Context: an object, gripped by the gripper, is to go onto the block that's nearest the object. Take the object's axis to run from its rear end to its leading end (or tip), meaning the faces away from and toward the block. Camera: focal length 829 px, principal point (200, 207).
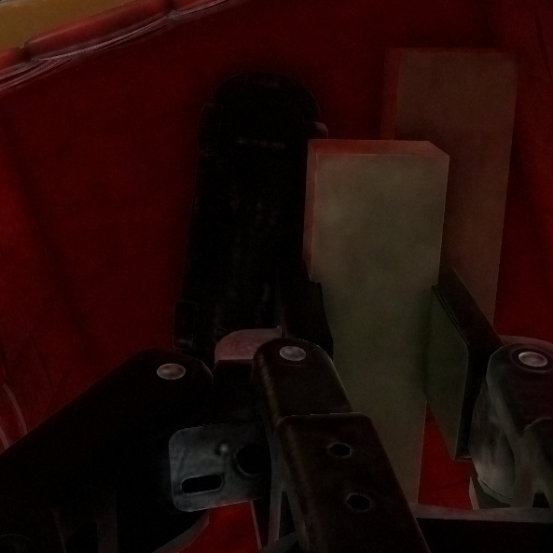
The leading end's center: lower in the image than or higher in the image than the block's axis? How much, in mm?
16.9 mm lower

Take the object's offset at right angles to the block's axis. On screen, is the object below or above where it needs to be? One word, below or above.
below

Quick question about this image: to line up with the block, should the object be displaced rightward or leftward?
It should be displaced rightward.

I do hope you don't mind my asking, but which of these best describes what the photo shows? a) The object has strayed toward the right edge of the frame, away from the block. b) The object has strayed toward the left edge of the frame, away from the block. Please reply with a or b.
b

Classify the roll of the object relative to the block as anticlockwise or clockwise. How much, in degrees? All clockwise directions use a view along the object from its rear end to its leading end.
0 deg

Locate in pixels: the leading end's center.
(356, 317)

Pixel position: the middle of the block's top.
(446, 226)

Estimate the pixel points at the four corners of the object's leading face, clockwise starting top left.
(307, 138), (429, 140), (400, 478), (291, 475)

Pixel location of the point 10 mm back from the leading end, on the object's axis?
(364, 336)

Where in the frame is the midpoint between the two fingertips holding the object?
(358, 306)

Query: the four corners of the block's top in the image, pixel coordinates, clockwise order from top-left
(398, 49), (523, 50), (489, 385), (376, 383)

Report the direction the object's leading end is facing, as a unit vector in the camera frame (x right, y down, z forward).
[0.02, -0.25, 0.97]

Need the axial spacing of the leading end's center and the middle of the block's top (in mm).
10.6

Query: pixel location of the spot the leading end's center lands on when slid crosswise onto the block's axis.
(460, 240)

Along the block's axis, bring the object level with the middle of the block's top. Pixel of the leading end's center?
(348, 299)

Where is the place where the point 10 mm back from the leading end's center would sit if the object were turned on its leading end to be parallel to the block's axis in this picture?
(365, 336)
